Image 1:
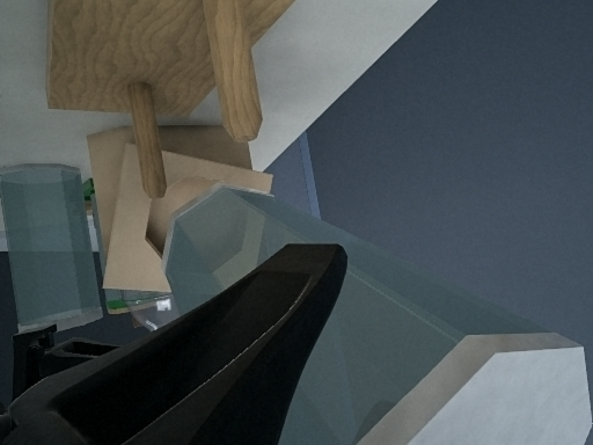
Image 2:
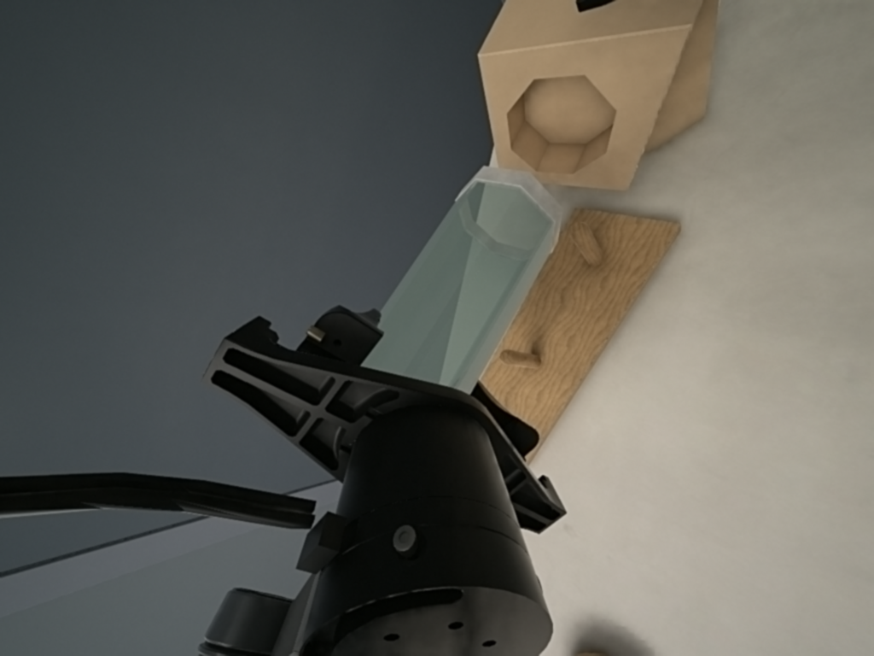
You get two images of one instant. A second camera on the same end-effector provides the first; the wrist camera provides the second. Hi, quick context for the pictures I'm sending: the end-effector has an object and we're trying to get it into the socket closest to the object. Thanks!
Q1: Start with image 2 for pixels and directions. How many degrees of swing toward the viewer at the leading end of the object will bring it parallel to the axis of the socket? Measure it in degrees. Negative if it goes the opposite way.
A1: 5
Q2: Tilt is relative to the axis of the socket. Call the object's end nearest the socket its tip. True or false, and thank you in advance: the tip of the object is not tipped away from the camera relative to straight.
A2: False
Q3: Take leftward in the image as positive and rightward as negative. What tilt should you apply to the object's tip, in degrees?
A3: 6°
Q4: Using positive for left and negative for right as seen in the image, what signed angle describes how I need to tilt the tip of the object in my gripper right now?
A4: 6°
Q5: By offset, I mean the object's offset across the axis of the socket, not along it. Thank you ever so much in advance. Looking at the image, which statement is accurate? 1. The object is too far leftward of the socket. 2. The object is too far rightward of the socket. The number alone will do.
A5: 1
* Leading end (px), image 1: (229, 247)
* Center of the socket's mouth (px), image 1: (199, 225)
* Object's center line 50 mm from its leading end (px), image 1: (257, 277)
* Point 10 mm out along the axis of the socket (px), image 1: (201, 227)
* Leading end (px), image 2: (509, 214)
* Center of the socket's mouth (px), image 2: (555, 133)
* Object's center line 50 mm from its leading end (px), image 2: (478, 265)
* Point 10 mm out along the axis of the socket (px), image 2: (551, 143)
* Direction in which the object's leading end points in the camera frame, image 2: [0.52, -0.83, 0.18]
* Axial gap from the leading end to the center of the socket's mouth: 80.6 mm
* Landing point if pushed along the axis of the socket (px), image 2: (549, 130)
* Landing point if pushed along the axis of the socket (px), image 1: (205, 229)
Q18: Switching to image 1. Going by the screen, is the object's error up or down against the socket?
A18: The error is down on the screen.
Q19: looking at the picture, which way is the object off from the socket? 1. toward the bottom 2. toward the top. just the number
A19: 1
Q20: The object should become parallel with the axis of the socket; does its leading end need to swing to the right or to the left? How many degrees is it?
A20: Right, 2 degrees
